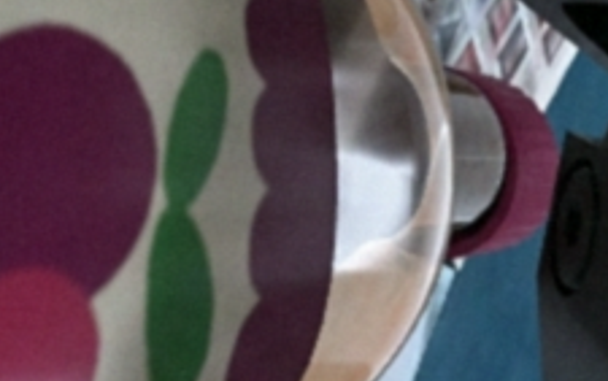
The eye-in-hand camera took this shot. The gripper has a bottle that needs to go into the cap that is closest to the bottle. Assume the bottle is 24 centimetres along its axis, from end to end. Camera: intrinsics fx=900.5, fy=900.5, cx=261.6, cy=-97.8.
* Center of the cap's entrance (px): [429, 159]
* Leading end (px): [429, 147]
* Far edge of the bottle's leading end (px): [359, 149]
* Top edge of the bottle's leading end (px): [424, 67]
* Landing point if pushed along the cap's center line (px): [441, 147]

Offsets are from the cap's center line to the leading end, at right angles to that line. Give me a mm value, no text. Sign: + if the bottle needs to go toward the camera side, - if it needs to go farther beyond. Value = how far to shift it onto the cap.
-2.3

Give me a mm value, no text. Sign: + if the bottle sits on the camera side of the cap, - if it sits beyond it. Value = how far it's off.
2.3

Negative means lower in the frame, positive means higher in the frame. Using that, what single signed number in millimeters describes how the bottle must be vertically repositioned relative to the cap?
-1.7 mm

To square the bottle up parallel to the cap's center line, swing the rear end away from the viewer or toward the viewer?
Away

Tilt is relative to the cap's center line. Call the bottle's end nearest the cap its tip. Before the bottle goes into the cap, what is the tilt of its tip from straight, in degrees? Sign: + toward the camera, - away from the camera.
-2.4°
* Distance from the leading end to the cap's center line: 2.9 mm
